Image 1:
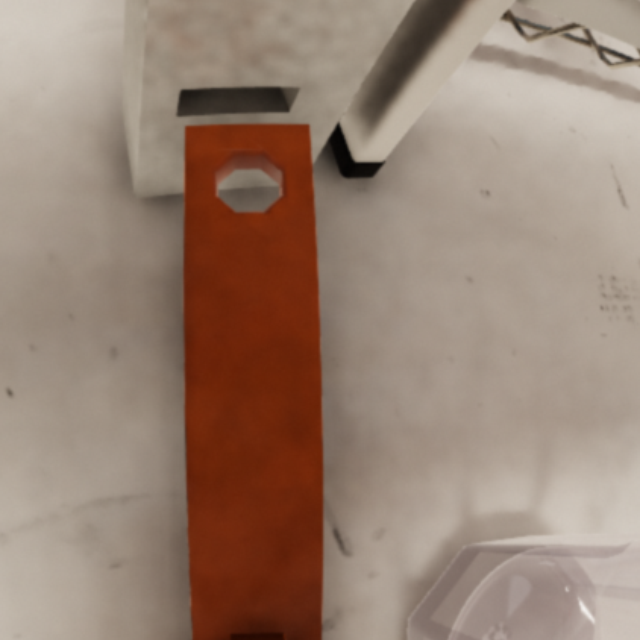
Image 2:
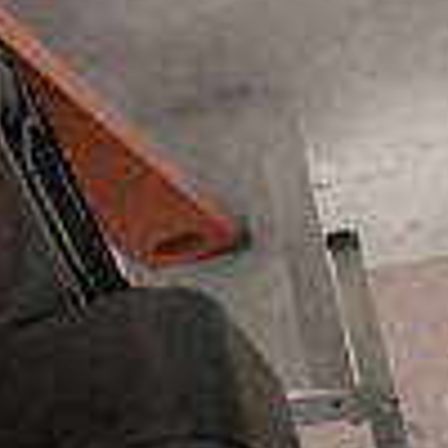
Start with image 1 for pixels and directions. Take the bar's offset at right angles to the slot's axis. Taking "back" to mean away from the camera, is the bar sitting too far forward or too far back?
too far forward
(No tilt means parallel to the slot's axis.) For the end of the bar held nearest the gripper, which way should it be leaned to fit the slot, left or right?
right
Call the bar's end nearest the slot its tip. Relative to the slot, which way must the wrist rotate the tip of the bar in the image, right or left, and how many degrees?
Left, 11 degrees
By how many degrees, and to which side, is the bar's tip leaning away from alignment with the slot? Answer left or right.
11 degrees, right
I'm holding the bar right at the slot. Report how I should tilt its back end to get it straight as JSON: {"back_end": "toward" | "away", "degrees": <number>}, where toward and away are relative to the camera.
{"back_end": "toward", "degrees": 3}
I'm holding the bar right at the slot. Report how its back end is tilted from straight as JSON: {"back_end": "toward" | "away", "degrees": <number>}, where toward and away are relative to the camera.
{"back_end": "away", "degrees": 3}
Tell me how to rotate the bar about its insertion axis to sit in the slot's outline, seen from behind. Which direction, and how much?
Clockwise, 12 degrees
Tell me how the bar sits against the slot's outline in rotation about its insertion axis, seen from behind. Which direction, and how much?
Counterclockwise, 12 degrees
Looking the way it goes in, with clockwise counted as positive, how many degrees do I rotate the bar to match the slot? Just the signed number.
+12
